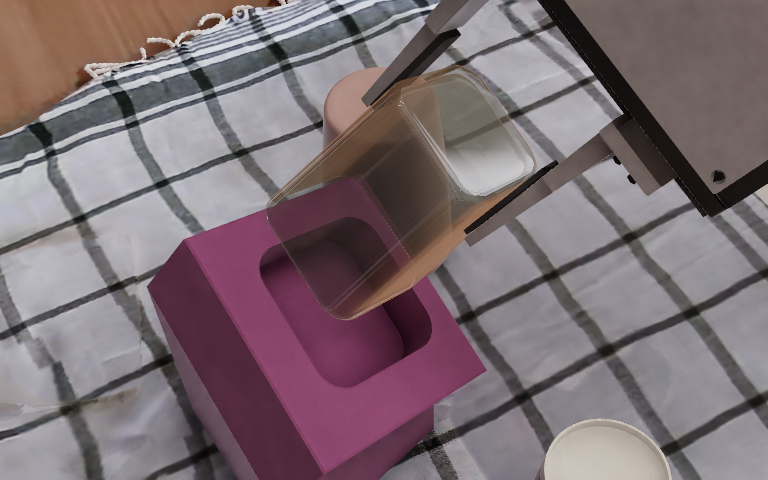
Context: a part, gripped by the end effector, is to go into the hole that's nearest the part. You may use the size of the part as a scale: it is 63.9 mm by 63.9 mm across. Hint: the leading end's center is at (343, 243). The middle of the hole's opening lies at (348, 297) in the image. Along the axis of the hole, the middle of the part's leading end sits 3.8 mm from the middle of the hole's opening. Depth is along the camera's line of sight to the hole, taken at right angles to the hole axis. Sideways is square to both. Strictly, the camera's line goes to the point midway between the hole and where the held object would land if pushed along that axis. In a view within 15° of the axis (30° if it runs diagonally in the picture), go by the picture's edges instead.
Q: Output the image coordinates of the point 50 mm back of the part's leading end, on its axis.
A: (407, 185)

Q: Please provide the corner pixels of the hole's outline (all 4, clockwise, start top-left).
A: (247, 256), (362, 209), (442, 335), (333, 398)

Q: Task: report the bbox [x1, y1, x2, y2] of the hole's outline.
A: [247, 209, 442, 398]

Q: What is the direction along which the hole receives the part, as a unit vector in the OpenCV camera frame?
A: [-0.51, 0.46, 0.73]

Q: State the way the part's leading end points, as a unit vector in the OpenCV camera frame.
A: [-0.55, 0.48, 0.68]

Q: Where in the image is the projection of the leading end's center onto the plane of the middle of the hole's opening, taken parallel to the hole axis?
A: (339, 247)

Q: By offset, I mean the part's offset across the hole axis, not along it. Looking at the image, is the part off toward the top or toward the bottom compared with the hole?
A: It's off toward the top of the image.

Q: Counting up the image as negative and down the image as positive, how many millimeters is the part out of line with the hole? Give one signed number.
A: -19.2 mm

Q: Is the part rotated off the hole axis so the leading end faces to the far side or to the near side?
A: Near side

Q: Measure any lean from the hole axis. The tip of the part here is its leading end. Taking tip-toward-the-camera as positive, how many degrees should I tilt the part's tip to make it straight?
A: -4 degrees

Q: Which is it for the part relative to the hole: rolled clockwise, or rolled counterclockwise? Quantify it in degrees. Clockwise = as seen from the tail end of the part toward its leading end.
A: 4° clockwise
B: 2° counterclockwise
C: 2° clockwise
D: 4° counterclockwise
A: B

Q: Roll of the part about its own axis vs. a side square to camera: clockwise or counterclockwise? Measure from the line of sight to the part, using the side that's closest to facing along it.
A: Clockwise

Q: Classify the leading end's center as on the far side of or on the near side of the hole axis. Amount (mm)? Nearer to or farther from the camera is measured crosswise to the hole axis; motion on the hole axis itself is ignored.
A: Far side, 15.6 mm
